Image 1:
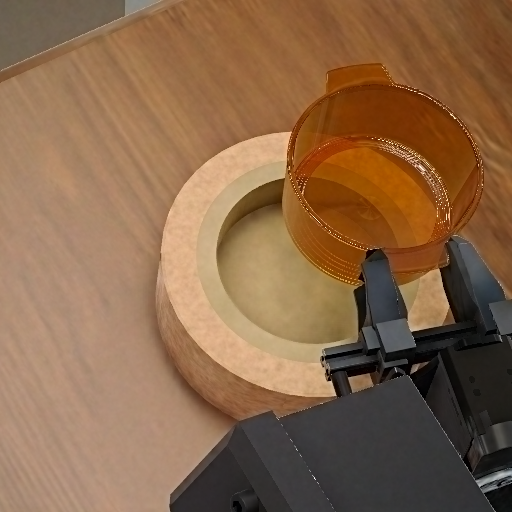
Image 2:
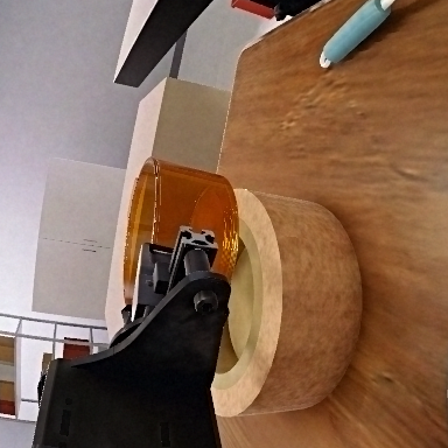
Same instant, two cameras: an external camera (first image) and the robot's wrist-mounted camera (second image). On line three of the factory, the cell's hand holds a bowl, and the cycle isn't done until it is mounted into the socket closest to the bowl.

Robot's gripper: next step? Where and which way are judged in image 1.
Shift the bowl 1.77 cm to the left and 2.66 cm nearer to the camera. Then slide it straight in.
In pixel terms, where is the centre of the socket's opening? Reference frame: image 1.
(309, 257)
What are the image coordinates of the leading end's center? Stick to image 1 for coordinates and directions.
(369, 210)
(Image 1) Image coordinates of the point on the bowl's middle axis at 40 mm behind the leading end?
(386, 164)
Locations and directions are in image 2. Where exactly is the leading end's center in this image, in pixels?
(208, 245)
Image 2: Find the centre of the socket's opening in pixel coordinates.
(219, 302)
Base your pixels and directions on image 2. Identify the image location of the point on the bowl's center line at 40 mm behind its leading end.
(137, 236)
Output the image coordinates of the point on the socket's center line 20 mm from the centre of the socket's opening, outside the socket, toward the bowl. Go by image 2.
(186, 299)
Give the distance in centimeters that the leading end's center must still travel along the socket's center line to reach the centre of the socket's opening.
1.20 cm
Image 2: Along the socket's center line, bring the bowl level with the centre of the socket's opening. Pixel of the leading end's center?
(228, 247)
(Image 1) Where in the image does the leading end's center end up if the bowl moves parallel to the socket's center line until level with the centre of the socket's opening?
(364, 222)
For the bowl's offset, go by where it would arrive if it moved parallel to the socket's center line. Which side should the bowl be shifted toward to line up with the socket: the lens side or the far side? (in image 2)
the far side
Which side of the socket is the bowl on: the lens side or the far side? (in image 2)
the lens side
